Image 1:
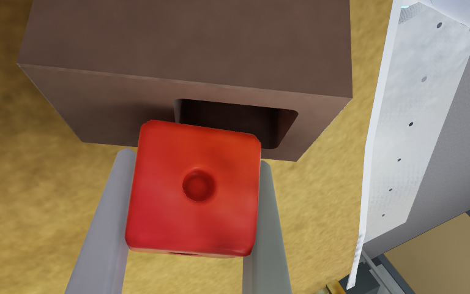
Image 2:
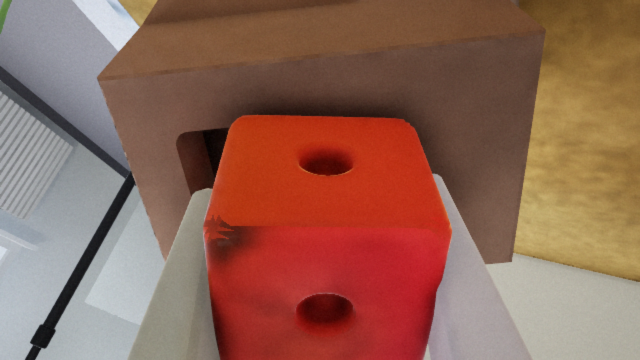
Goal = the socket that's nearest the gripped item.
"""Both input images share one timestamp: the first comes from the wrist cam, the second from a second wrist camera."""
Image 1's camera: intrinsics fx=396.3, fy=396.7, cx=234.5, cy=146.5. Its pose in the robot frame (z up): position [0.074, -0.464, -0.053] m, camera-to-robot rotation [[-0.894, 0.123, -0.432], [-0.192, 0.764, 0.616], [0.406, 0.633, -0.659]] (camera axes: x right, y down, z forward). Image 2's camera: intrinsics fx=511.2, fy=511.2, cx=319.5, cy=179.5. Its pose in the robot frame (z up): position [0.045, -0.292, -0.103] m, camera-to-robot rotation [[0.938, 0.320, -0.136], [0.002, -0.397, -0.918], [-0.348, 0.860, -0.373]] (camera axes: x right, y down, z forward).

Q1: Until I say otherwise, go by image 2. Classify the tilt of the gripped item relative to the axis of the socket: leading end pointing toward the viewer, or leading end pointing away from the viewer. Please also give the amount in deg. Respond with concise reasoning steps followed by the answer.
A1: If it were straight, the gripped item would be seen about 35° from end-on
It's seen about 34° from end-on
Its rear end leans 35 - 34 = 1° toward the viewer, so its leading end points away from the viewer
=> Away, 1 deg

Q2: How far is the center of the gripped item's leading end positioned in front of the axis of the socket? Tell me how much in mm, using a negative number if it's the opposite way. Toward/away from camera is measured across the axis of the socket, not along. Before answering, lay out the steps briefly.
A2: Image 2: leading end at (320, 187), socket at (273, 196)
Image 1: leading end at (196, 142), socket at (231, 127)
Let g be the gap along the axis, d the offset away from image 2's camera, and s the offset to the right in image 2
s ≈ 9.7 mm
In image 2 it looks -2.6 mm out along the axis: 0.59 g + 0.81 d - 0.06 s = -2.6
In image 1 it looks 5.4 mm out along the axis: 0.93 g - 0.36 d - 0.08 s = 5.4
Solving: g = 4.4 mm, d = -5.7 mm
=> 5.7

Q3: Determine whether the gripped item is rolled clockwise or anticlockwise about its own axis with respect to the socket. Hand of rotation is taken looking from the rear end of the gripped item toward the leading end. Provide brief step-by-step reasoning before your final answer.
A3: Across its leading end, its midline runs from (237, 185) to (401, 188)
Matched to the socket, that would run from (238, 195) to (402, 179)
So it's rolled about 8° clockwise
=> Clockwise

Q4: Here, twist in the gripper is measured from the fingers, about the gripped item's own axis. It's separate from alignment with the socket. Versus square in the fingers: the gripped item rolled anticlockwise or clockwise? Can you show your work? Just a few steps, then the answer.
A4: Across its leading end, its midline runs from (237, 185) to (401, 188)
Square in the fingers, that would run from (238, 193) to (402, 181)
So it's rolled about 6° clockwise
=> Clockwise

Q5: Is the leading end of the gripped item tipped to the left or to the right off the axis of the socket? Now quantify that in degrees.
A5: 0 deg

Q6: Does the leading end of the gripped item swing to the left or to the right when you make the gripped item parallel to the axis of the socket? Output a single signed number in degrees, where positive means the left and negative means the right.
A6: 0

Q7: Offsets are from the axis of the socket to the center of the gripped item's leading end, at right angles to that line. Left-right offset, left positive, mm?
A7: -9.7 mm

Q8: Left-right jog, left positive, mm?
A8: 9.7 mm

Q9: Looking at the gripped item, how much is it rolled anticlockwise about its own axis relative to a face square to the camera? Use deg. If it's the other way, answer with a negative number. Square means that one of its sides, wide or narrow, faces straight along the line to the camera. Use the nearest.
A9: -4
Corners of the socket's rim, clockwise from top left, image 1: (172, 97), (301, 110), (276, 149), (177, 140)
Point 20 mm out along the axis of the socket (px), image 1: (226, 191)
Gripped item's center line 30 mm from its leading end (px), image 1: (186, 240)
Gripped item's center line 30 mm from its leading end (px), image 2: (324, 298)
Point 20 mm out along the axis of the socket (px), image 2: (267, 260)
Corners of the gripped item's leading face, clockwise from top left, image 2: (232, 110), (412, 114), (392, 250), (241, 248)
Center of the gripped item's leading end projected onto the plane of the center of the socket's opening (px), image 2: (319, 175)
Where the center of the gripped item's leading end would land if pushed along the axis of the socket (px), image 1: (197, 128)
